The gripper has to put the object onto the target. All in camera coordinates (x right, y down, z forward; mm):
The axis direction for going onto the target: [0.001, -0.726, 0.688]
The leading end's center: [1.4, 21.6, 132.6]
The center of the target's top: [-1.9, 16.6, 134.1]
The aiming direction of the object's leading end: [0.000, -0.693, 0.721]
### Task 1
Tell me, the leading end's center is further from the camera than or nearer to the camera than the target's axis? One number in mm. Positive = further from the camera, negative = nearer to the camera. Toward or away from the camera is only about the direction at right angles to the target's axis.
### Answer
2.3
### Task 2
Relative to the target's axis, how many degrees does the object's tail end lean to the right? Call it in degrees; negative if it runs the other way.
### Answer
0.0
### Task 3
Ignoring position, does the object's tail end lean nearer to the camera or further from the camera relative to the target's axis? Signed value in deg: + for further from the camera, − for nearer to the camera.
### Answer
-2.7
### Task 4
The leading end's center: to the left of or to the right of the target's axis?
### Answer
right
